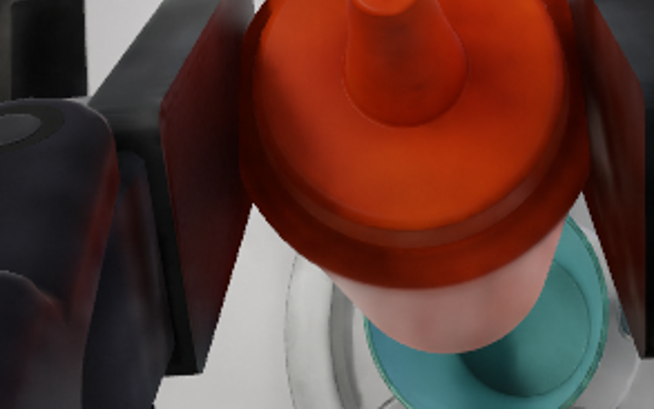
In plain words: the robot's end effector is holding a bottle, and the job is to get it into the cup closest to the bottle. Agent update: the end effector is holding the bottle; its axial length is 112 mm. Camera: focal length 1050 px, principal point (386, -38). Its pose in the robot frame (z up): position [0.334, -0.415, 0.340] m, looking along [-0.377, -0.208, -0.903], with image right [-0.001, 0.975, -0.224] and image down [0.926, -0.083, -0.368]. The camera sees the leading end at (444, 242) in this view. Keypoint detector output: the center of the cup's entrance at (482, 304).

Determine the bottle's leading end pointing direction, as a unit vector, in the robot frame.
[0.03, -0.14, -0.99]
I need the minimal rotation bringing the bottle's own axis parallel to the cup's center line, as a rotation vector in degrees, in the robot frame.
[8, 2, 0]
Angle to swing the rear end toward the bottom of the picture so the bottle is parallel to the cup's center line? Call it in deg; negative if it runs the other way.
2
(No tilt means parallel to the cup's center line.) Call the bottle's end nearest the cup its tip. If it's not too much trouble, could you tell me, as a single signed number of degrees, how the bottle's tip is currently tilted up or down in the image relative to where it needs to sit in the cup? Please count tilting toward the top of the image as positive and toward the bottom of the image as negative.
-2°
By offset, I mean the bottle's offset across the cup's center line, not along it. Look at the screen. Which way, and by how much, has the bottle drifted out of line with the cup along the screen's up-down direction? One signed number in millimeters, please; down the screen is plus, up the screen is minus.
-7.2 mm
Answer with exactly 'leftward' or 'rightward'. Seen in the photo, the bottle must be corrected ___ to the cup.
rightward
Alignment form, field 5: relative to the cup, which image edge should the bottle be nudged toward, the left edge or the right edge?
Right edge
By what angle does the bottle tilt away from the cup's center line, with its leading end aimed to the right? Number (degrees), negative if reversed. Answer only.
-8
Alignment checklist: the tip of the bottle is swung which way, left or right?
left
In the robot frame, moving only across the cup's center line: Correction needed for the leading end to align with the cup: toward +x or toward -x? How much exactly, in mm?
+x, 7.2 mm
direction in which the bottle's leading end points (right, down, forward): [0.09, 0.41, 0.91]
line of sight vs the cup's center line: 9°
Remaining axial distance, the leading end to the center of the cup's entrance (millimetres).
Hard to tell from nearly end-on: probably 32 to 55 mm. A look from the side would help.
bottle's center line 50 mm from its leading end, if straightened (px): (374, 191)
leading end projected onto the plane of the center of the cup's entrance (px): (476, 266)
